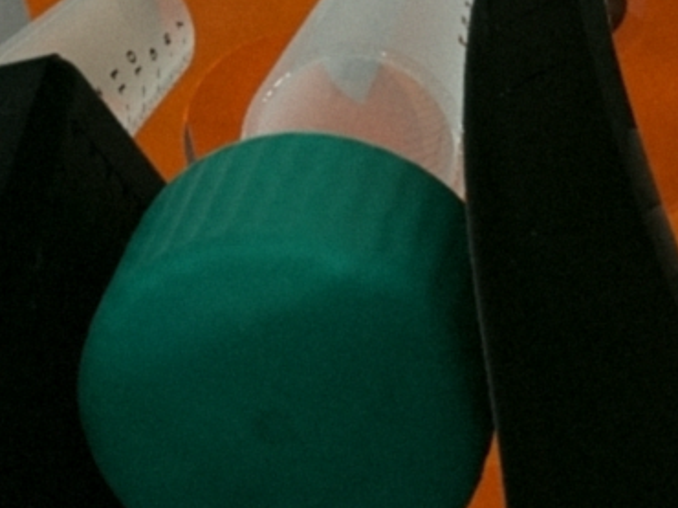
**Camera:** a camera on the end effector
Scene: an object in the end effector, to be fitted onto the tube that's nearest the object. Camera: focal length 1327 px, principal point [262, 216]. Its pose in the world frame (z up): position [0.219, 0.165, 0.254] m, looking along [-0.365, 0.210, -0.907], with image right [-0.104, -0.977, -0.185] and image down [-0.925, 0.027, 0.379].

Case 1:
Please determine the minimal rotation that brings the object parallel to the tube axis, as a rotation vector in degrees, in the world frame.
[2, 3, 0]

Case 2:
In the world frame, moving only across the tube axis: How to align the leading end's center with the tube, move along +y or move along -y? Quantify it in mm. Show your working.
Move right ≈ -0.9 mm, along [-0.38, -0.92, 0.00]
Move to the far side ≈ 0.0 mm, along [-0.92, 0.38, 0.00]
y: -0.9 × -0.92 + 0.0 × 0.38 = 0.8 mm
So: 0.8 mm +y

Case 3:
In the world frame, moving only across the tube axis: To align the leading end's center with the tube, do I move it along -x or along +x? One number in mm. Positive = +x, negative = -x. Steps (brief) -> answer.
Move right ≈ -0.9 mm, along [-0.38, -0.92, 0.00]
Move to the far side ≈ 0.0 mm, along [-0.92, 0.38, 0.00]
x: -0.9 × -0.38 + 0.0 × -0.92 = 0.3 mm
So: +0.3

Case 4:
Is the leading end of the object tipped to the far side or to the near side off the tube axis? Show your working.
If it were straight, the object would be seen about 28° from end-on
It's seen about 31° from end-on
Its tail end leans 31 - 28 = 3° to the far side, so its leading end points to the near side
So: Near side
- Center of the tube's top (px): [353, 156]
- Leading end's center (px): [315, 312]
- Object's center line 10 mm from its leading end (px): [279, 415]
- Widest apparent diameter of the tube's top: 233 px
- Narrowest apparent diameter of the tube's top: 216 px
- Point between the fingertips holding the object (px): [303, 95]
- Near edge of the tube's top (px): [390, 49]
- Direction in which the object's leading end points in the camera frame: [0.21, -0.43, 0.88]
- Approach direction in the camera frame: [0.18, -0.38, 0.91]
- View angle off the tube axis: 21°
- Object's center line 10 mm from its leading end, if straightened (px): [284, 406]
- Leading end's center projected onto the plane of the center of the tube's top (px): [365, 160]
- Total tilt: 3°
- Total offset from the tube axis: 0.9 mm
